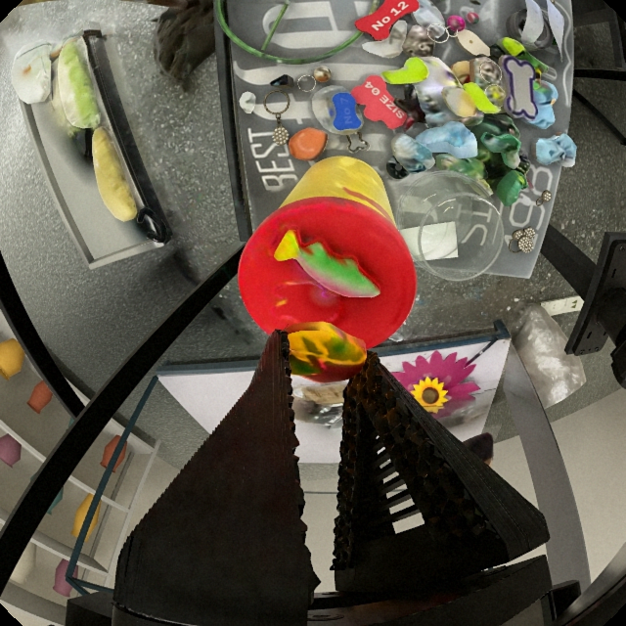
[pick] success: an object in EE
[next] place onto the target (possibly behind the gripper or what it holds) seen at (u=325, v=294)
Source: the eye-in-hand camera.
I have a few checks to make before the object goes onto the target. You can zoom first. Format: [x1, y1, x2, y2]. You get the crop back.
[210, 100, 580, 470]
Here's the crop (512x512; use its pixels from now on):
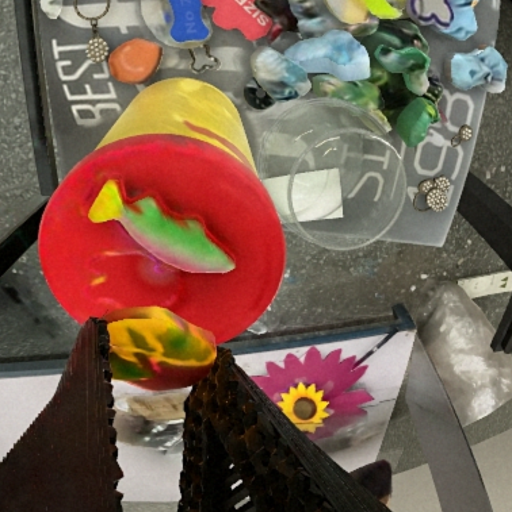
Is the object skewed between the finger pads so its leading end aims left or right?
right
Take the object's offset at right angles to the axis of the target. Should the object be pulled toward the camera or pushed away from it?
pushed
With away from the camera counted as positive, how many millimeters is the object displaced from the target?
-7.7 mm
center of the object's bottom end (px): (151, 345)
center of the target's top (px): (159, 268)
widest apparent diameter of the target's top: 248 px
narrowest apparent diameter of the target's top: 205 px
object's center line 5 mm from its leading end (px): (150, 360)
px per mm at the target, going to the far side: 2.4
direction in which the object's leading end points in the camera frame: [0.05, -0.63, 0.78]
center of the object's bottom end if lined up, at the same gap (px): (144, 365)
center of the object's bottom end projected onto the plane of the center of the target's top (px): (164, 250)
